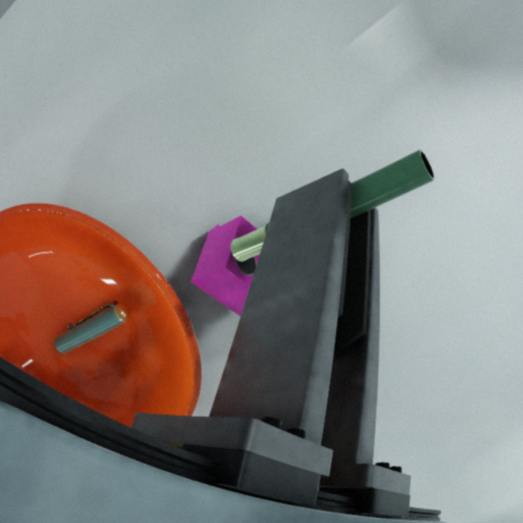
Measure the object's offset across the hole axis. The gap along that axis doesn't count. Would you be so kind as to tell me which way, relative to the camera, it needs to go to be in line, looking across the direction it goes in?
Away from the camera

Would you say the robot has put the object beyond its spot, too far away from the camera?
No

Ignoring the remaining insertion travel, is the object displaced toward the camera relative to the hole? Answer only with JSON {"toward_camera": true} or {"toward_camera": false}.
{"toward_camera": true}

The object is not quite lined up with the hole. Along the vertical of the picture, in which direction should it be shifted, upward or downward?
Downward

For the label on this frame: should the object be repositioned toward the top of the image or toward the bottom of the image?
Bottom

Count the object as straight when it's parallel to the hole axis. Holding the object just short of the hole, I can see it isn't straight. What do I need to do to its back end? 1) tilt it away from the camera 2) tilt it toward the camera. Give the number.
2
